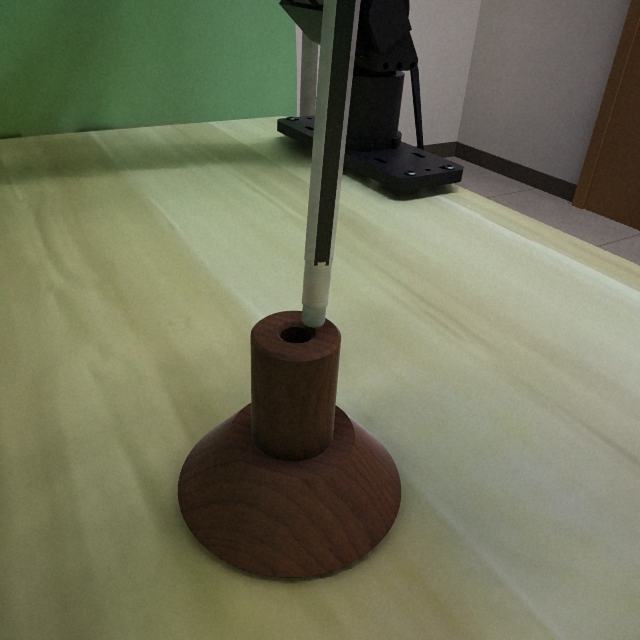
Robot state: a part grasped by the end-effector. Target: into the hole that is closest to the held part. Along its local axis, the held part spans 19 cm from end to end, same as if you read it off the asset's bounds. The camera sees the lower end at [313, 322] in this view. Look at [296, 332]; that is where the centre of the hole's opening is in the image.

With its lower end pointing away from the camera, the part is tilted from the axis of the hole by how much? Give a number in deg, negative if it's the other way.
0

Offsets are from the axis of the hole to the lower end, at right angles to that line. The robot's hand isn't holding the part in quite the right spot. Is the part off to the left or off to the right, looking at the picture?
It's off to the right.

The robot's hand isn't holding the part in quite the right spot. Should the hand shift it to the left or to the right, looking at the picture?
It should shift it to the left.

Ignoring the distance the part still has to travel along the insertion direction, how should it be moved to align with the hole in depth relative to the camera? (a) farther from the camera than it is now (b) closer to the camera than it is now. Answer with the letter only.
b

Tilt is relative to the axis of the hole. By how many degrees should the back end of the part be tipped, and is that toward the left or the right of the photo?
2°, toward the left.
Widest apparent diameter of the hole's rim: 36 px
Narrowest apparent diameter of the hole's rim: 19 px
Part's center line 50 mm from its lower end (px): [328, 146]
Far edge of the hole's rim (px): [296, 322]
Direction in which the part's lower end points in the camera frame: [-0.08, 0.85, 0.53]
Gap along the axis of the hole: 2.7 mm
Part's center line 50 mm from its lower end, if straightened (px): [322, 146]
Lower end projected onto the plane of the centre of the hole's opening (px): [312, 330]
